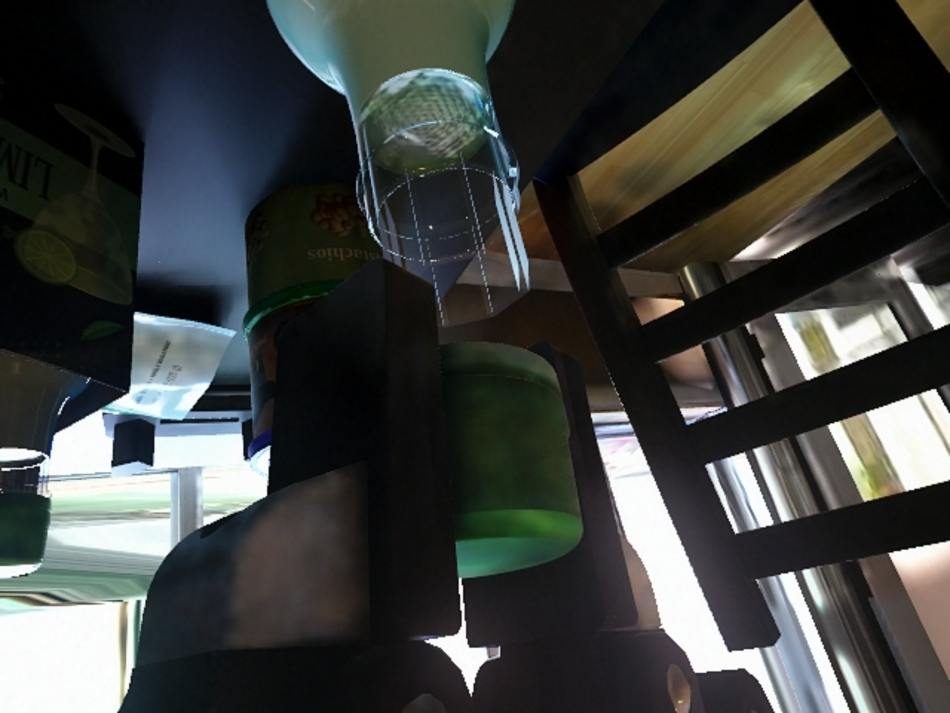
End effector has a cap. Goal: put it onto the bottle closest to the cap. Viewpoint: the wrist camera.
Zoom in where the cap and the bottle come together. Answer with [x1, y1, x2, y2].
[170, 110, 740, 680]
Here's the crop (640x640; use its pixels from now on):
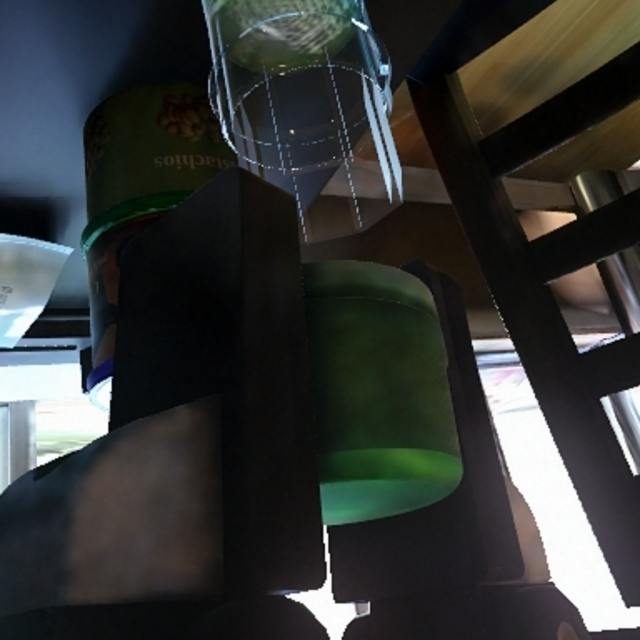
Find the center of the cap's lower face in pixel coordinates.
(321, 317)
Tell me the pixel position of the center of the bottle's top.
(327, 204)
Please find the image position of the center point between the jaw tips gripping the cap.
(304, 255)
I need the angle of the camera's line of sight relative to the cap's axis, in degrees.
64°
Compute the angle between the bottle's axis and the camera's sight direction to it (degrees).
60°
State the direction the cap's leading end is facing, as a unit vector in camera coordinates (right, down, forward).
[-0.11, -0.86, 0.49]
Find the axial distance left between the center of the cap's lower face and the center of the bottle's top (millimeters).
15.5 mm
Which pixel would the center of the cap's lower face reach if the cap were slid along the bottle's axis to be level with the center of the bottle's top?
(298, 201)
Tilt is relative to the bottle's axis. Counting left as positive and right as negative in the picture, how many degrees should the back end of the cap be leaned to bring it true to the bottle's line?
-4°
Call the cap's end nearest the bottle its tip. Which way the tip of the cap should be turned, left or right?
It should be turned to the left.
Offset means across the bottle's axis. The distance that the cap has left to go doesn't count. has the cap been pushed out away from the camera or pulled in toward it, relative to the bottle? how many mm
pulled in toward the camera, 2.3 mm
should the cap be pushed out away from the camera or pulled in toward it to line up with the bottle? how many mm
pushed out away from the camera, 2.3 mm
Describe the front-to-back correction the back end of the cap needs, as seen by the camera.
Leaning away from the camera
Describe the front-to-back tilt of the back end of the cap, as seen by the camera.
Leaning toward the camera
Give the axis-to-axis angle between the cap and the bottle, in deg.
8°
